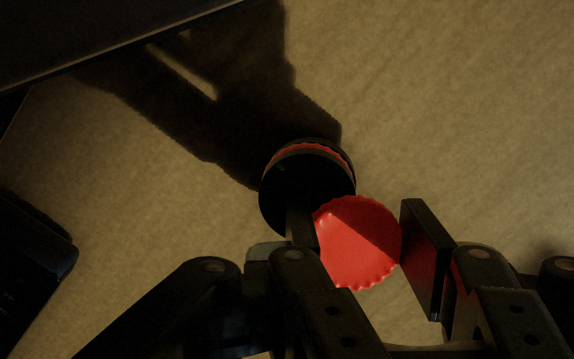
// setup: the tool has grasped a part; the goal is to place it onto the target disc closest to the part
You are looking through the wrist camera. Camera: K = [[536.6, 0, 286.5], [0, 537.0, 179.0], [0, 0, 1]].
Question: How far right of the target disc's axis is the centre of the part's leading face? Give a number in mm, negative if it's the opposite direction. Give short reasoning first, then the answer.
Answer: Leading end at (350, 239), target disc at (306, 200)
Gap along the axis ≈ 4.2 mm
Pushed straight on, it lands at (350, 233)
Its miss has a component of 44.2 px right
Scale that way ≈ 3.05 px/mm
Offset = 44.2 / 3.05 = 14.5 mm
Answer: +14.5
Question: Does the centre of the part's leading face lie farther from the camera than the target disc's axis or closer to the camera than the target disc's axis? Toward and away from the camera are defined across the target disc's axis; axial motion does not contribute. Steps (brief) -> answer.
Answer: Leading end at (350, 239), target disc at (306, 200)
Gap along the axis ≈ 4.2 mm
Pushed straight on, it lands at (350, 233)
Its miss has a component of 31.8 px farther from the camera
Scale that way ≈ 2.74 px/mm
Offset = 31.8 / 2.74 = 11.6 mm
Answer: Farther
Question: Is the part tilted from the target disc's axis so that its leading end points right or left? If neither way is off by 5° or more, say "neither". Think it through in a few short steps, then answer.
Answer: Leading end at (350, 239)
10 mm back along its center line: (355, 253)
If it were straight, that would be at (351, 254)
The difference has a component of 4.4 px right
At about 3.28 px/mm, that's 4.4 / 3.28 = 1.3 mm
Its rear end leans asin(1.3 / 10) = 7° that way, so its leading end points left
Answer: Left
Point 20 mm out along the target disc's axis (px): (303, 228)
